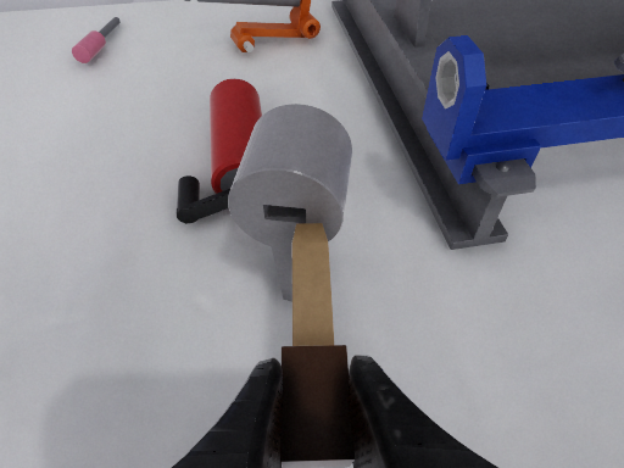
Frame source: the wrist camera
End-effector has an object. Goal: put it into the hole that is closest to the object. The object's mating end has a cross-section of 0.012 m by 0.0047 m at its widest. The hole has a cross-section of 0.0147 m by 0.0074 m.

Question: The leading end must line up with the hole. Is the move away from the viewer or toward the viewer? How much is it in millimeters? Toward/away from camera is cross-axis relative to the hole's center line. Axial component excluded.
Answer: 1.0 mm toward
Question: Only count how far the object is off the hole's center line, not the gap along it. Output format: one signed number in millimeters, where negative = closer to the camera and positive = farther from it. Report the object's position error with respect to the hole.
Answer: 1.0
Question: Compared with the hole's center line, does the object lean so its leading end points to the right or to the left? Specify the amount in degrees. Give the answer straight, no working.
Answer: 11° left
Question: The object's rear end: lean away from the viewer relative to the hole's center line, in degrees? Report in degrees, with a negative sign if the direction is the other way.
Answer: 4
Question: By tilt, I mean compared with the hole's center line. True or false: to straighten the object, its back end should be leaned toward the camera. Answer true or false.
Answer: true
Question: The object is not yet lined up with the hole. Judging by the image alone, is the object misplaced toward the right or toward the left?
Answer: Toward the right
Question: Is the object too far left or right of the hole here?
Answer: right
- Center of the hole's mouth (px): (284, 214)
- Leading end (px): (309, 224)
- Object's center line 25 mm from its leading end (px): (311, 289)
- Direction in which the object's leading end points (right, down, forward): [-0.03, -0.82, 0.57]
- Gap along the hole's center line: 1.3 mm
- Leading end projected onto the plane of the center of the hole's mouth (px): (309, 221)
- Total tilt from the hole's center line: 12°
